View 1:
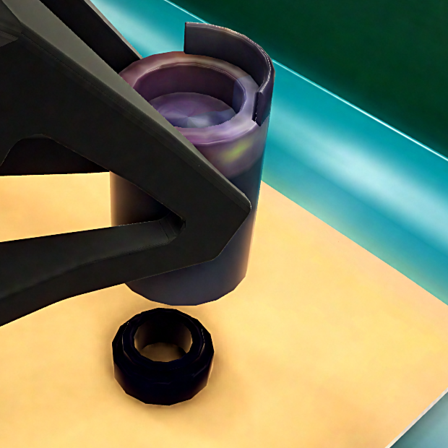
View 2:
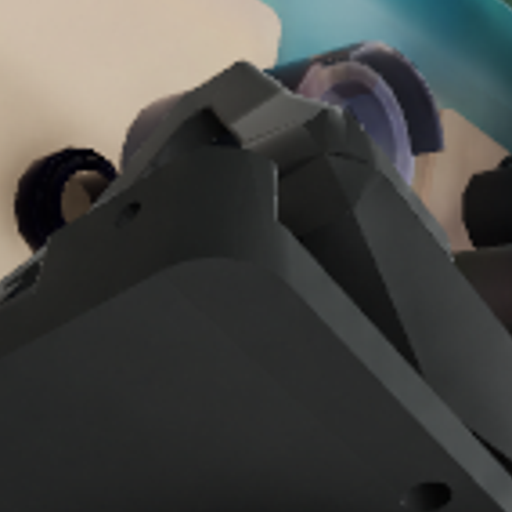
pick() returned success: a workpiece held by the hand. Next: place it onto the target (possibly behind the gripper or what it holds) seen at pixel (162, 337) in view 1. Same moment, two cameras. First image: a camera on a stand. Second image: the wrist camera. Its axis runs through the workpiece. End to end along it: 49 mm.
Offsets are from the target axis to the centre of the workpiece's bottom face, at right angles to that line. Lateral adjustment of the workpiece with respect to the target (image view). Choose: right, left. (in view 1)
Left
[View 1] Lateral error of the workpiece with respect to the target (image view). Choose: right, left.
Right
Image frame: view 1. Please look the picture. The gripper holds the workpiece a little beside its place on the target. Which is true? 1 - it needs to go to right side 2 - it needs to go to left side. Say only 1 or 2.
2
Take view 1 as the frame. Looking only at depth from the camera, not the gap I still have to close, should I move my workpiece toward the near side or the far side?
Toward the near side.
